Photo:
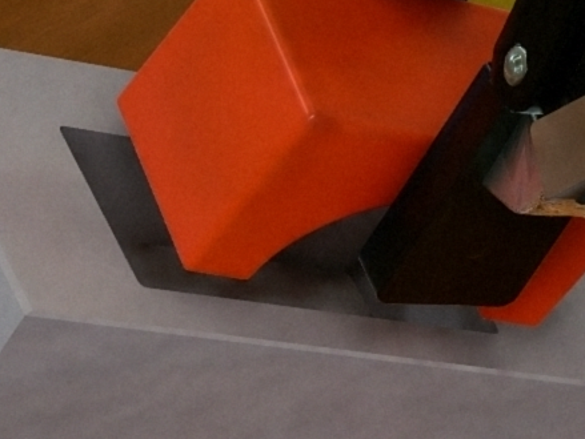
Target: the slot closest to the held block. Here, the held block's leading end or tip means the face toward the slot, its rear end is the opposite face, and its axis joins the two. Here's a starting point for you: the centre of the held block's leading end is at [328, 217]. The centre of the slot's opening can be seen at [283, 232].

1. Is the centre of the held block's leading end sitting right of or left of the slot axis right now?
Right
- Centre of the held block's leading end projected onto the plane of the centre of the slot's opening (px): [297, 261]
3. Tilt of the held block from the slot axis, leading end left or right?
Left
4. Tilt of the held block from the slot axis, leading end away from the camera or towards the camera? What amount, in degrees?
Away, 3°
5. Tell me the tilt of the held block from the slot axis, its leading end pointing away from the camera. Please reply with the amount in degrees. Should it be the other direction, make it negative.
3
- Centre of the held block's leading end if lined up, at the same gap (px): [313, 188]
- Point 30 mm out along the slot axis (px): [399, 66]
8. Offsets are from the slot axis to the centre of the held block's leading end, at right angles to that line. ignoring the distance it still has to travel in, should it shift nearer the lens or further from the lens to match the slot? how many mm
further from the lens, 4 mm
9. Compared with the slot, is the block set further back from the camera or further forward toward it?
Further forward
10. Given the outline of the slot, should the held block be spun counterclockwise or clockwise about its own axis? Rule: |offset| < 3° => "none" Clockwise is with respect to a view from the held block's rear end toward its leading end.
none
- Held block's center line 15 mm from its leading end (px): [392, 143]
